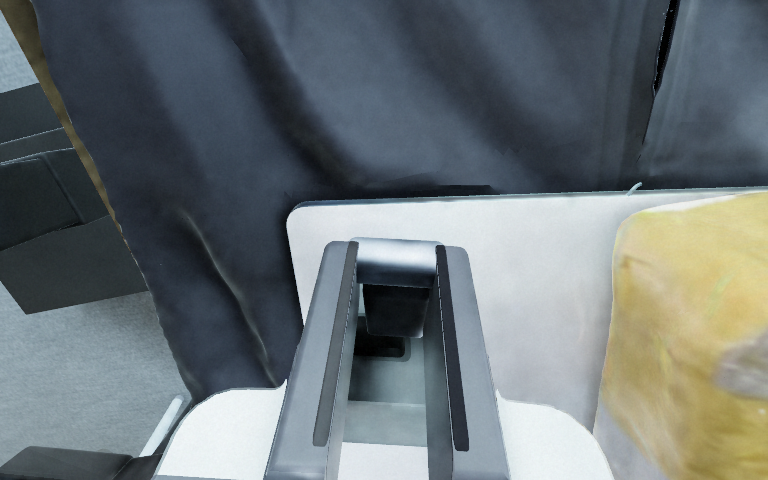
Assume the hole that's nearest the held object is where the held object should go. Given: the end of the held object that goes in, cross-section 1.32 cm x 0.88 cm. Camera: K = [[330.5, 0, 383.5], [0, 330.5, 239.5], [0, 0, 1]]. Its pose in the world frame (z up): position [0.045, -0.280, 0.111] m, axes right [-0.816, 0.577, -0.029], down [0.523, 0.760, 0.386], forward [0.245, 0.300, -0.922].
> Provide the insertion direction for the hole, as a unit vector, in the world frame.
[0.54, 0.76, -0.36]
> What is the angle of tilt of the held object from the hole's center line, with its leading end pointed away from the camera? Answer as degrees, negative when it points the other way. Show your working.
Leading end at [395, 322]
20 mm back along its center line: [397, 268]
If it were straight, that would be at [397, 265]
The difference has a component of 2.5 px closer to the camera
At about 3.85 px/mm, that's 2.5 / 3.85 = 0.6 mm
Its back end leans asin(0.6 / 20) = 2° that way, so its leading end points farther from the camera
=> 2
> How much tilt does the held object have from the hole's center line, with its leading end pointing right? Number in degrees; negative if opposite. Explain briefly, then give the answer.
Leading end at [395, 322]
20 mm back along its center line: [397, 268]
If it were straight, that would be at [397, 265]
The difference has a component of 0.1 px right
At about 5.14 px/mm, that's 0.1 / 5.14 = 0.0 mm
Its back end leans asin(0.0 / 20) = 0° that way
=> 0
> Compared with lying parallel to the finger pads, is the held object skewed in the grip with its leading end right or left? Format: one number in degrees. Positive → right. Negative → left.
3
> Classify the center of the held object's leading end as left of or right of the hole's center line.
Right
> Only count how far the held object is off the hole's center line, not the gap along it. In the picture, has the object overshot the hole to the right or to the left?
It has overshot to the right.
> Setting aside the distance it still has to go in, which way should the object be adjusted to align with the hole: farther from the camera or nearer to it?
Nearer
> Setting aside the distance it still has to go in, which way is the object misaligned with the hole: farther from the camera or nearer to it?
Farther
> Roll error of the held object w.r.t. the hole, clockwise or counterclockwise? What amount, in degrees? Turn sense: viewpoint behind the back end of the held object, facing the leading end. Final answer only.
1° clockwise
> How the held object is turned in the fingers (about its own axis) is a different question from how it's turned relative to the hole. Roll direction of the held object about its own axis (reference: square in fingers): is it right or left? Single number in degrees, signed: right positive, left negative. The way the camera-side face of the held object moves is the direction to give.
-1
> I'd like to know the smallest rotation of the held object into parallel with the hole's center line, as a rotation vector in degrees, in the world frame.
[2, -1, 0]
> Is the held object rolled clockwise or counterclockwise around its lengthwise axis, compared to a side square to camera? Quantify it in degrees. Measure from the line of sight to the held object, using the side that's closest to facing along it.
1° clockwise
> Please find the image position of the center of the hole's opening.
[373, 335]
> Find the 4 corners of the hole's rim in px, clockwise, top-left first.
[344, 315], [405, 318], [404, 357], [338, 354]
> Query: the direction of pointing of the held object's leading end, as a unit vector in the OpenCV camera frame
[0.01, 0.70, 0.71]
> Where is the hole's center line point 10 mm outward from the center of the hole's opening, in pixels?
[371, 310]
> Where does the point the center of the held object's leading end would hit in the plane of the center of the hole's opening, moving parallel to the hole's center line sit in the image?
[395, 322]
